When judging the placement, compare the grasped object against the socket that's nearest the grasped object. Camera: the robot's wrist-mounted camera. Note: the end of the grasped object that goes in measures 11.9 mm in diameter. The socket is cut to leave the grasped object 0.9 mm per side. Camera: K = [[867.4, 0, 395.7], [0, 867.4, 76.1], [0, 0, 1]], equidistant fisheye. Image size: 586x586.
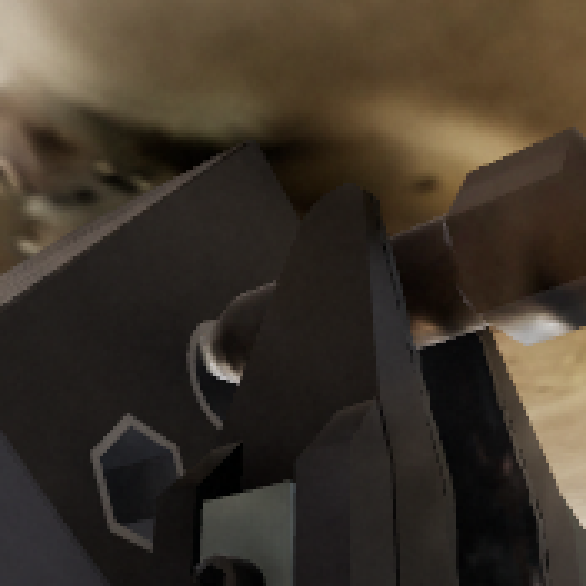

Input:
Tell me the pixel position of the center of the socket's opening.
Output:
(230, 379)
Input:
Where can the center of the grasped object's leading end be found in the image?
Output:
(215, 356)
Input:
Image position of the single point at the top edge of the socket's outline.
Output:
(210, 330)
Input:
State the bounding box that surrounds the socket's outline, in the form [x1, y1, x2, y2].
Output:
[194, 329, 262, 430]
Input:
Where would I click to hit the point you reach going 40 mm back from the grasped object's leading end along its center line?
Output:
(497, 258)
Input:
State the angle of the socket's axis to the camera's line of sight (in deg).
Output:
56°
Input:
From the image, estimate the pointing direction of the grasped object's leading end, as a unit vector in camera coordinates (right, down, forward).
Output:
[-0.80, 0.41, 0.45]
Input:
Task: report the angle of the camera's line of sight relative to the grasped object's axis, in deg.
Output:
45°
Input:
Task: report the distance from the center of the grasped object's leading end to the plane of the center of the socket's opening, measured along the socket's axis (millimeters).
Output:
3 mm
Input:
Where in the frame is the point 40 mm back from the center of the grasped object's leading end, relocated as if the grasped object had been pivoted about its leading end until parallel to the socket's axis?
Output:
(513, 234)
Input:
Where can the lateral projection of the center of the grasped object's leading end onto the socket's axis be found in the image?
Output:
(248, 373)
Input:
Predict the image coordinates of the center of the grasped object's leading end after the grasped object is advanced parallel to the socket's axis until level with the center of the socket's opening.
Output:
(197, 362)
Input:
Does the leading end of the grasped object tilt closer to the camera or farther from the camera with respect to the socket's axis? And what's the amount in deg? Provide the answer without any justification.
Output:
Farther, 10°
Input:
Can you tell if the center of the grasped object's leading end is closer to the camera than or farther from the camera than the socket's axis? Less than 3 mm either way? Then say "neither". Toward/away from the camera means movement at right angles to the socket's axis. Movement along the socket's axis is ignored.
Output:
Closer
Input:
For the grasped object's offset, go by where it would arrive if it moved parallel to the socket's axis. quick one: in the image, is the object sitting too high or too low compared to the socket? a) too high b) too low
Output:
a
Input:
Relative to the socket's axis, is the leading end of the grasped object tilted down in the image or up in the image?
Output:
Up
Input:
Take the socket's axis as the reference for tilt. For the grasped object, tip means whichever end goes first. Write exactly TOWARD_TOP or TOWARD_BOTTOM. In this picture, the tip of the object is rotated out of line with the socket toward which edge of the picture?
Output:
TOWARD_TOP
